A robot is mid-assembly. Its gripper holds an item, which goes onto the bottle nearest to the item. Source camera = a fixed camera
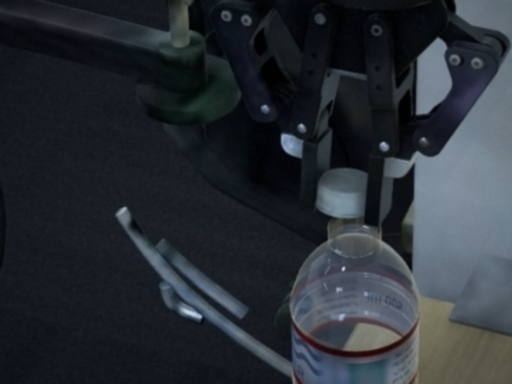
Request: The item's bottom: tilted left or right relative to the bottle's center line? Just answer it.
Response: left
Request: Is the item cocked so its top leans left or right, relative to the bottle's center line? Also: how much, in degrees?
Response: right, 3 degrees
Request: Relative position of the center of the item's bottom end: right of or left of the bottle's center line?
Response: left
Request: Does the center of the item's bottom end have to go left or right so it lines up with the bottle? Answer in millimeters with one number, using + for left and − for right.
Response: -4.2
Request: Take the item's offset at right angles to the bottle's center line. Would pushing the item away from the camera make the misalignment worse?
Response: Yes
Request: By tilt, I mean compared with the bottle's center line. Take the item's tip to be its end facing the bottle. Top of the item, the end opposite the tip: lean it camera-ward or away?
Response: Camera-ward
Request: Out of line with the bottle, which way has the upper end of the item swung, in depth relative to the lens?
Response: Away from the lens
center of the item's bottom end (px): [345, 203]
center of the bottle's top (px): [354, 226]
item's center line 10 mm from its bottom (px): [346, 184]
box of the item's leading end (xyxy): [314, 188, 376, 218]
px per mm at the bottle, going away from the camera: 1.3
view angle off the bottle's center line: 51 degrees
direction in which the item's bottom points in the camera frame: [-0.03, 0.88, 0.48]
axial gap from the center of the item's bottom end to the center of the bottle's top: 10.0 mm
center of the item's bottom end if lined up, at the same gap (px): [354, 209]
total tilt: 10 degrees
